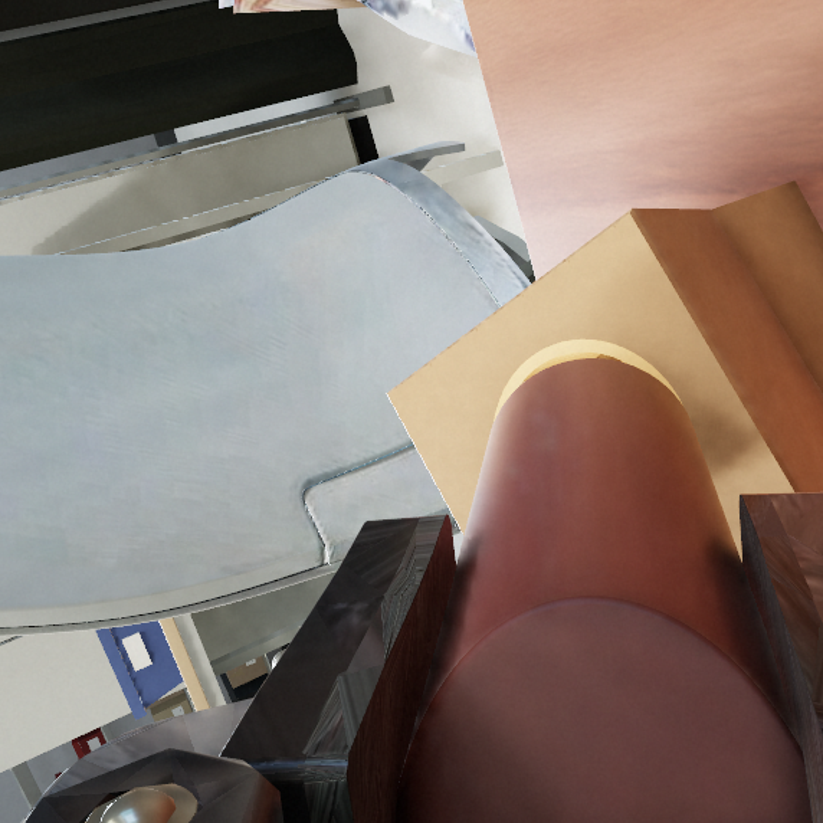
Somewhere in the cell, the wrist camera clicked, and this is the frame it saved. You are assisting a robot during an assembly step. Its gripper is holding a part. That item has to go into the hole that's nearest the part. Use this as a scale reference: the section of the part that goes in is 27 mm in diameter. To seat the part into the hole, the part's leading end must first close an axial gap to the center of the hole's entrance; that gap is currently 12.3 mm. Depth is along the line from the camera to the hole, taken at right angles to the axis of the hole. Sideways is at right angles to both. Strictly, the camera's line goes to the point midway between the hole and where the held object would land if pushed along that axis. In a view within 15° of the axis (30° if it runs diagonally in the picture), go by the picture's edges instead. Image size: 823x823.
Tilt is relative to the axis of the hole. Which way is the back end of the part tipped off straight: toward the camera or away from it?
The back end is tipped toward the camera.
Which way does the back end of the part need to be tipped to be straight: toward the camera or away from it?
The back end needs to be tipped away from the camera.
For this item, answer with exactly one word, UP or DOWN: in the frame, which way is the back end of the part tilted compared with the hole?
DOWN
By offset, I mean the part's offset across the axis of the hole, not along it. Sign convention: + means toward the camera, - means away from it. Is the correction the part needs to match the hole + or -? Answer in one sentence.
The correction is -.
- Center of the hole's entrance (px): (589, 453)
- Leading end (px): (592, 460)
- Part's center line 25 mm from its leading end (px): (596, 540)
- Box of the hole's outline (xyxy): [502, 352, 684, 551]
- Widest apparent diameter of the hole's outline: 204 px
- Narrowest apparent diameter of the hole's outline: 176 px
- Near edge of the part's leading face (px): (683, 405)
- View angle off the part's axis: 20°
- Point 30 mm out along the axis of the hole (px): (472, 505)
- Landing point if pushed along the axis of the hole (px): (632, 441)
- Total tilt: 28°
